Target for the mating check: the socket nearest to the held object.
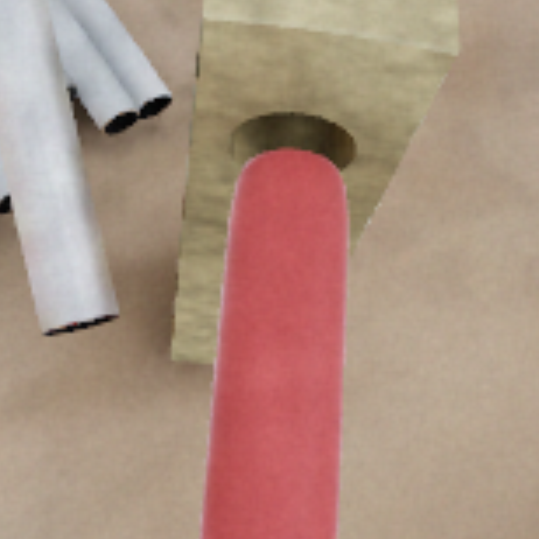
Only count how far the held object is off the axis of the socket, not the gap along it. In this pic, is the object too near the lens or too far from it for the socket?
Too near
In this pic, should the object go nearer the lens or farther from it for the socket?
Farther
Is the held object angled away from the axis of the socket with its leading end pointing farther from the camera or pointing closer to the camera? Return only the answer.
Farther
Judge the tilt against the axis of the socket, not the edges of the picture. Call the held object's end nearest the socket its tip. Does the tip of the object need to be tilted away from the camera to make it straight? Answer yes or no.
no
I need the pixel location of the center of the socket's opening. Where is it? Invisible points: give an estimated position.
(291, 148)
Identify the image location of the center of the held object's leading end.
(291, 175)
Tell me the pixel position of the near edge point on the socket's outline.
(293, 112)
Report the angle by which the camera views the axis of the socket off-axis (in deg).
56°
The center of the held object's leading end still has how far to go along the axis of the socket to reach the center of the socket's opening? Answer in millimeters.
8 mm
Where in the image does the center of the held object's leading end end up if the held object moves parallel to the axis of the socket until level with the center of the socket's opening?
(294, 123)
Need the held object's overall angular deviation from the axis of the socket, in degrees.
4°
